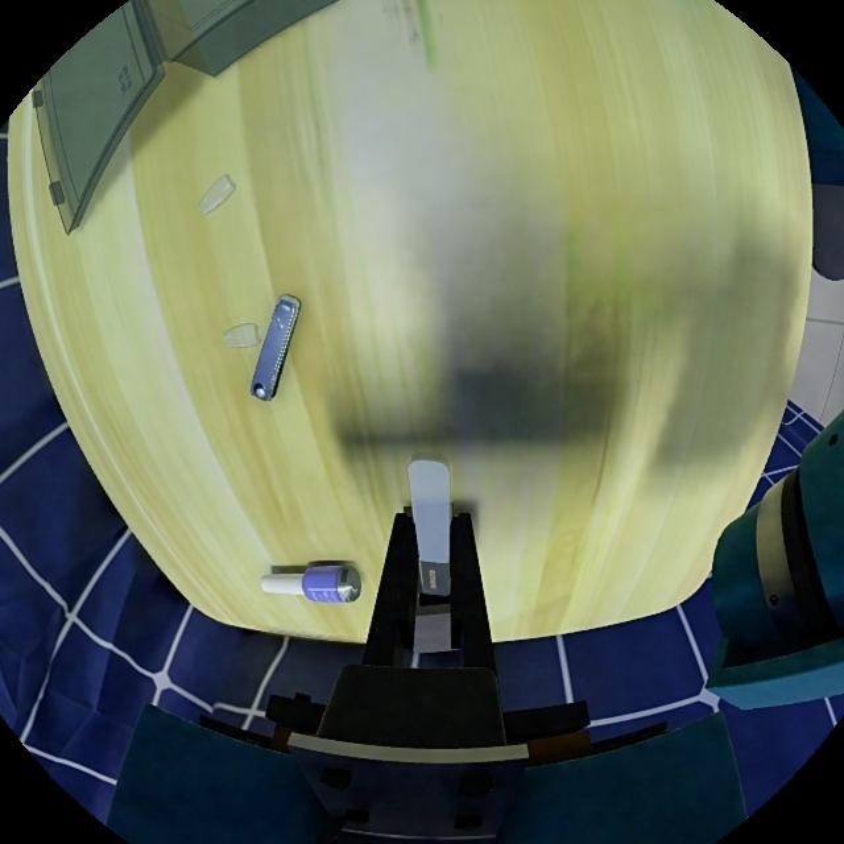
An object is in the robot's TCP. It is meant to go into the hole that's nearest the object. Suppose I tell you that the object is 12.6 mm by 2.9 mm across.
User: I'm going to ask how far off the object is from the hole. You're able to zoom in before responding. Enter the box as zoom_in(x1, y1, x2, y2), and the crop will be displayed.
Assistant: zoom_in(360, 490, 500, 630)
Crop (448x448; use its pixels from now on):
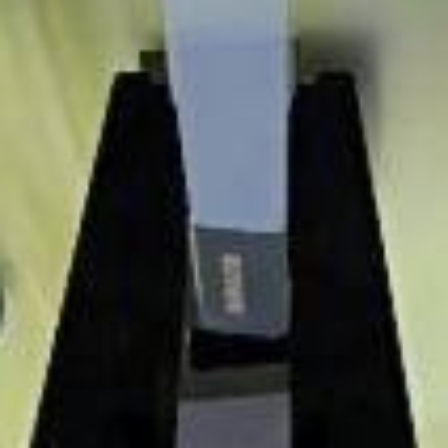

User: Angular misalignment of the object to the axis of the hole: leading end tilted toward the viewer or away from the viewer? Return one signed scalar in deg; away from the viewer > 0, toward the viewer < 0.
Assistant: 8

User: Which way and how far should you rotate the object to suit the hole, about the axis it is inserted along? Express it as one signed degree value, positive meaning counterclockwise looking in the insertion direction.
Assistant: +12°

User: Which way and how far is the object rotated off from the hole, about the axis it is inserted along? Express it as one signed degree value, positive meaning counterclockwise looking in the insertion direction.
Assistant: -12°

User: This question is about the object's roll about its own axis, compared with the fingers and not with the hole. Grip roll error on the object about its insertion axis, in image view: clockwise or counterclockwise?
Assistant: clockwise

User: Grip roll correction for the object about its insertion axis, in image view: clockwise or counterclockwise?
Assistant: counterclockwise

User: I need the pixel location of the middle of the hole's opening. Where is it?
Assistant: (247, 344)

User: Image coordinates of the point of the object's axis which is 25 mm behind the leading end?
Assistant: (240, 247)

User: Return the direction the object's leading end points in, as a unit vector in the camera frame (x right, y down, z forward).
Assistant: [0.05, 0.79, 0.61]

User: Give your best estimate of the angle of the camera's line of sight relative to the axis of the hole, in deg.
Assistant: 32 degrees

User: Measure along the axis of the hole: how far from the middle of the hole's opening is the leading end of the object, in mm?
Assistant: 5.1 mm

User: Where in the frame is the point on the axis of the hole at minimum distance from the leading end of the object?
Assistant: (246, 327)

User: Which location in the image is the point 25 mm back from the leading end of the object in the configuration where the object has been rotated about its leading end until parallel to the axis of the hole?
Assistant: (234, 225)

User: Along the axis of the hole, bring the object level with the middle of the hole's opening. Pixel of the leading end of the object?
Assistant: (246, 343)

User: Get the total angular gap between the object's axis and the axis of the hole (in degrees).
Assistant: 8 degrees
